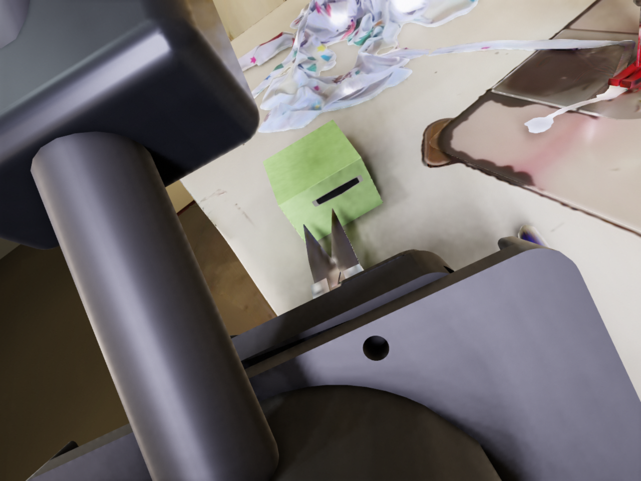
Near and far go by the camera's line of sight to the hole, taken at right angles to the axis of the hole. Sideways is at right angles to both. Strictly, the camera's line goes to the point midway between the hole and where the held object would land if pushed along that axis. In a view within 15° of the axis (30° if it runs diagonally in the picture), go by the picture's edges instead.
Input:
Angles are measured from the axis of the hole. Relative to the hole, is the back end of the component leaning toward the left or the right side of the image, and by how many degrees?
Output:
Toward the left side, 5.2 degrees

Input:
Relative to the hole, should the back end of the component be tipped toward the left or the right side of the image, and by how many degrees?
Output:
Toward the right side, 5.2 degrees

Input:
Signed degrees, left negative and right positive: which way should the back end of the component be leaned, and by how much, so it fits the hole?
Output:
+5.2°

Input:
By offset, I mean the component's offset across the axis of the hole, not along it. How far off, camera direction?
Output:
1.3 mm too far from the camera.

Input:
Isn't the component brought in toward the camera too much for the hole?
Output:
No

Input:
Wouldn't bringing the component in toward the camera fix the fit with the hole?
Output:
Yes

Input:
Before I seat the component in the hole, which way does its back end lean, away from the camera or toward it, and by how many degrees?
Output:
Away from the camera, by 6.6 degrees.

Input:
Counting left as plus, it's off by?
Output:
14.6 mm

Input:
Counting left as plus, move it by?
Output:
-14.6 mm
